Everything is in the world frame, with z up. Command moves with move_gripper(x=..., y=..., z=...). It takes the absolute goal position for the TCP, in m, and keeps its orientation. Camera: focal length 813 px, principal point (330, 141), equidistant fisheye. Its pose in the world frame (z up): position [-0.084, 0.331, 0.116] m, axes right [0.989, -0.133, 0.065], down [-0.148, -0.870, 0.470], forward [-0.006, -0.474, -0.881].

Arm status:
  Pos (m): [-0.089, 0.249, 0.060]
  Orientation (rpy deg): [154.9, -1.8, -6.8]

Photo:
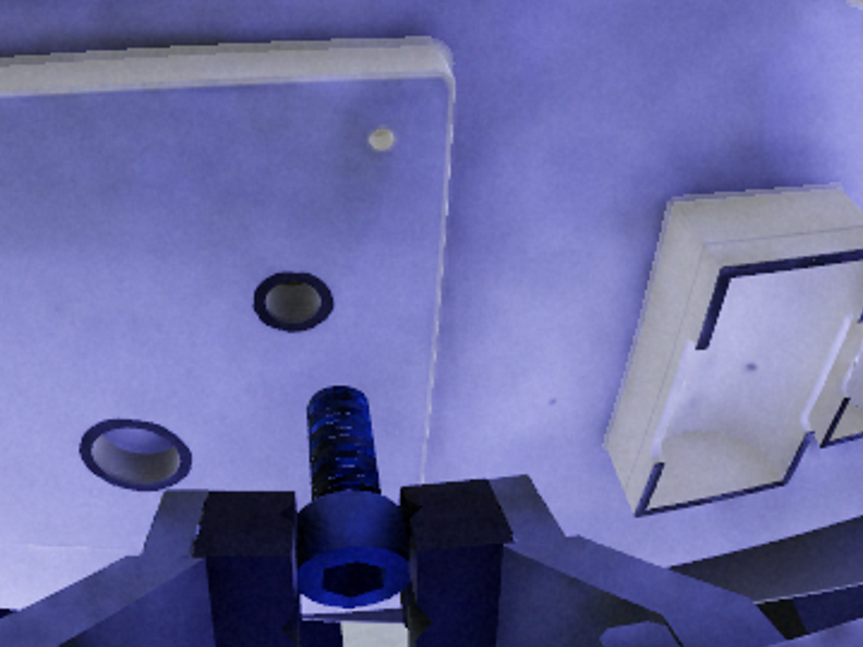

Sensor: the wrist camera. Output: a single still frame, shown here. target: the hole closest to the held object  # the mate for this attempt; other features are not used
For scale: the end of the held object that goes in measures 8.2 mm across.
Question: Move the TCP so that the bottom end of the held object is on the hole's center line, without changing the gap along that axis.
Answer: move_gripper(x=-0.095, y=0.246, z=0.060)

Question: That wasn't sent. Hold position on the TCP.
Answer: move_gripper(x=-0.089, y=0.249, z=0.060)

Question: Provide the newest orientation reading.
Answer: [154.9, -1.8, -6.8]
